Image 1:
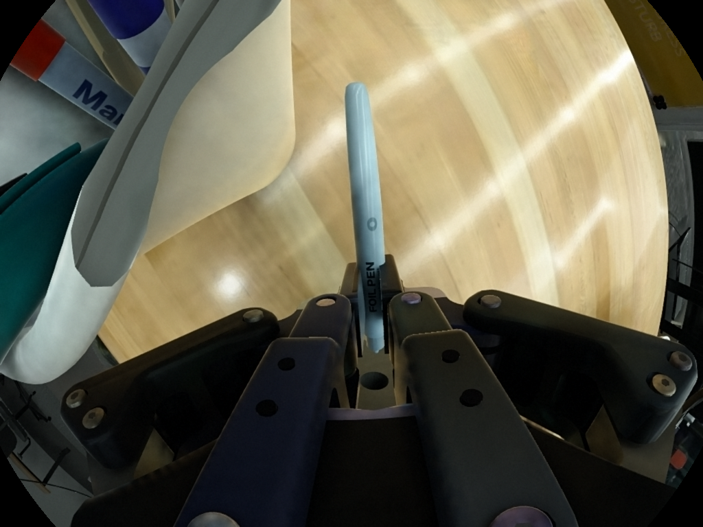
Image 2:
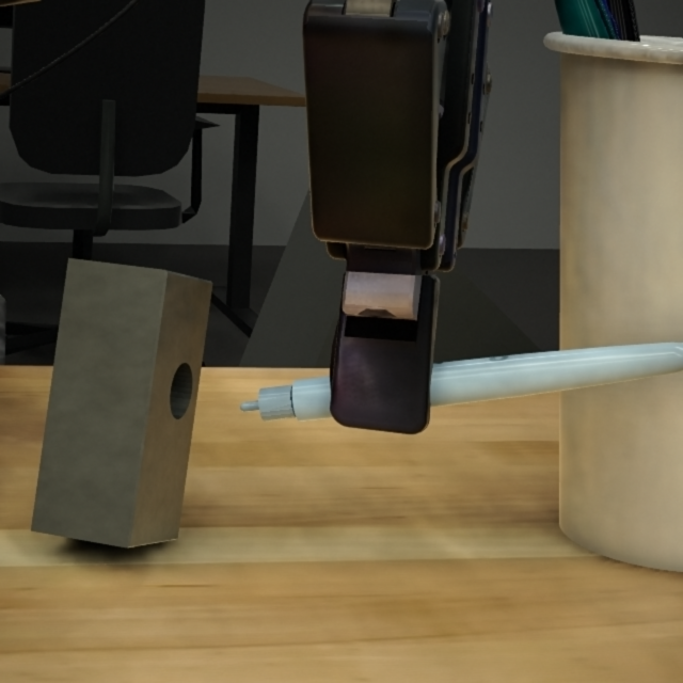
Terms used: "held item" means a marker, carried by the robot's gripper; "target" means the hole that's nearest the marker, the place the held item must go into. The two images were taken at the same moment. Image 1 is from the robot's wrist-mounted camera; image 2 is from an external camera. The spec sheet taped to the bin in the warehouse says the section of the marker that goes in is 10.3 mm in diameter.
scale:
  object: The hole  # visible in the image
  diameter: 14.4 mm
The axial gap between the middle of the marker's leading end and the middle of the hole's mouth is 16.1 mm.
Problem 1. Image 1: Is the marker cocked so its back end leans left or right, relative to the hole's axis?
left
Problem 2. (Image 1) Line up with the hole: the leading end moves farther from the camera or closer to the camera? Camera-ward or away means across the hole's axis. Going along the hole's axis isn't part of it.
closer
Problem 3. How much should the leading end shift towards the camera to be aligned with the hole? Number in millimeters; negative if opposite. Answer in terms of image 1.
2.0
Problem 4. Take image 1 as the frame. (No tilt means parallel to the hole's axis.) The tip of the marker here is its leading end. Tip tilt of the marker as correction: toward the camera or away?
As correction, the tip should be tilted 14° toward the camera.
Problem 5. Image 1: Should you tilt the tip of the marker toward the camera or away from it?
toward
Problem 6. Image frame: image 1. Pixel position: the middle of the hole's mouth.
(374, 380)
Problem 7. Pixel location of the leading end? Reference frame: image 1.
(376, 352)
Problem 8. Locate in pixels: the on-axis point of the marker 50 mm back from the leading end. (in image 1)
(370, 259)
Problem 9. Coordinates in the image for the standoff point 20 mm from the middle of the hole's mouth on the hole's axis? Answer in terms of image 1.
(376, 347)
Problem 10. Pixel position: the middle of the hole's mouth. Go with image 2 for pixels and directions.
(181, 391)
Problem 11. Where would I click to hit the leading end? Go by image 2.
(240, 407)
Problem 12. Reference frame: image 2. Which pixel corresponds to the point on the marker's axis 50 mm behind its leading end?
(437, 385)
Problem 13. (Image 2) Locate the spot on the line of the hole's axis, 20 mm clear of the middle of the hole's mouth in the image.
(255, 401)
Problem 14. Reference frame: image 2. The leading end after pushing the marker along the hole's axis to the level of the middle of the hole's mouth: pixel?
(180, 398)
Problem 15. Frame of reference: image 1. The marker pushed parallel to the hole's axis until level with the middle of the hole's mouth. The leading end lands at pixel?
(374, 378)
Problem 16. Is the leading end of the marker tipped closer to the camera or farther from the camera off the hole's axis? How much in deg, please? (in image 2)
closer, 4°
